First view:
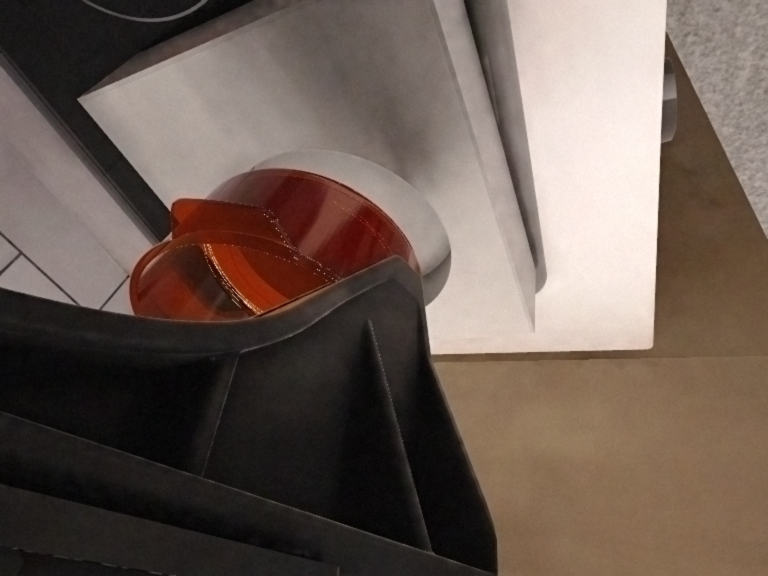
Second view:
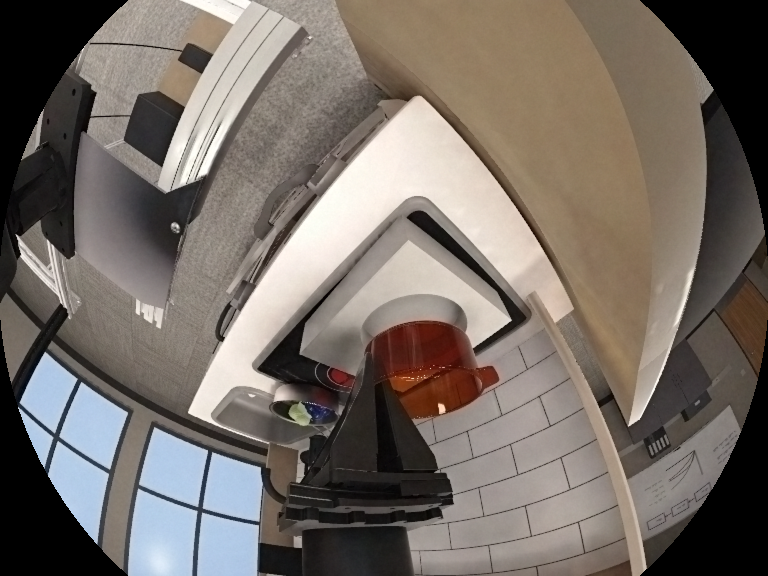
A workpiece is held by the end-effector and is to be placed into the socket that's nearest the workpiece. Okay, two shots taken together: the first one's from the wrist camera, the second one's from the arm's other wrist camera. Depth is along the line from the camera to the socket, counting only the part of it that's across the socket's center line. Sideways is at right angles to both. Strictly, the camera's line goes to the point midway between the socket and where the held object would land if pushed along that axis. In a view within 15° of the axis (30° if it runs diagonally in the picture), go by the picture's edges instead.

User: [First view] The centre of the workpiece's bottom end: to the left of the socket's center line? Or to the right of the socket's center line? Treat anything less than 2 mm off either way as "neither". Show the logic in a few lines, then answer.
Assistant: Leading end at (311, 266), socket at (338, 249)
Gap along the axis ≈ 12.4 mm
Pushed straight in, it lands at (321, 242)
Its miss has a component of 18.1 px left
Scale that way ≈ 2.76 px/mm
Offset = 18.1 / 2.76 = 6.6 mm
Final answer: left

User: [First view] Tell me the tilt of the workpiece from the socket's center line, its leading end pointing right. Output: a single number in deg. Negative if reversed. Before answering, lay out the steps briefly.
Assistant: Leading end at (311, 266)
10 mm back along its center line: (300, 285)
If it were straight, that would be at (301, 286)
The difference has a component of 1.3 px left
At about 3.02 px/mm, that's 1.3 / 3.02 = 0.4 mm
Its tail end leans asin(0.4 / 10) = 2° that way, so its leading end points right
Final answer: 2

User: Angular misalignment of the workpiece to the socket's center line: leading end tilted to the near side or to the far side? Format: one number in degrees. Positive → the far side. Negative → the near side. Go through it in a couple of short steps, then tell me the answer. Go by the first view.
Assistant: Leading end at (311, 266)
10 mm back along its center line: (300, 285)
If it were straight, that would be at (301, 286)
The difference has a component of 0.5 px to the near side
At about 1.85 px/mm, that's 0.5 / 1.85 = 0.3 mm
Its tail end leans asin(0.3 / 10) = 2° that way, so its leading end points to the far side
Final answer: 2
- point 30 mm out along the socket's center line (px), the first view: (313, 311)
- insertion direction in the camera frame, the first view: [0.21, -0.72, 0.66]
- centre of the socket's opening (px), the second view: (415, 334)
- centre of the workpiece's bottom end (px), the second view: (417, 352)
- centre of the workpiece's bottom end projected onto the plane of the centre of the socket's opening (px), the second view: (415, 339)

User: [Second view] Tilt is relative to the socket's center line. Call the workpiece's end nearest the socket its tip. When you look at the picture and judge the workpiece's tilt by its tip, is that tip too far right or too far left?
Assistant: The tip is too far right.

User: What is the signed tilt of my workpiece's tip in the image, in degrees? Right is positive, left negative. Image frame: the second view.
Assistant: 2°

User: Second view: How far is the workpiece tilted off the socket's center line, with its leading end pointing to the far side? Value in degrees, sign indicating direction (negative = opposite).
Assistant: -2
